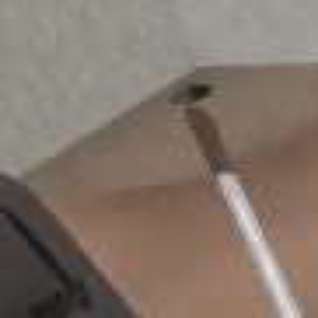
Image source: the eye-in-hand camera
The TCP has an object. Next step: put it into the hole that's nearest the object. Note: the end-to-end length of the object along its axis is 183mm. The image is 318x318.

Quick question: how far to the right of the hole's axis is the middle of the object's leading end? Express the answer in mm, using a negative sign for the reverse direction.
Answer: -0.2

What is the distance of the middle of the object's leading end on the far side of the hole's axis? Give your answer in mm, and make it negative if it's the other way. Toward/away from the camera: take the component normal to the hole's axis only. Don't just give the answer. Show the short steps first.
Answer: Leading end at [195, 109], hole at [191, 94]
Gap along the axis ≈ 4.2 mm
Pushed straight in, it lands at [182, 79]
Its miss has a component of 17.4 px to the near side
Scale that way ≈ 1.73 px/mm
Offset = 17.4 / 1.73 = 10.1 mm
So: -10.1

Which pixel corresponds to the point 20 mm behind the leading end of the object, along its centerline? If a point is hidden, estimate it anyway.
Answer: [257, 244]

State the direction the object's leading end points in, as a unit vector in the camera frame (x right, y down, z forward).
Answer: [-0.41, -0.91, 0.09]

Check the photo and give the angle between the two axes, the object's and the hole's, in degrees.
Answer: 7
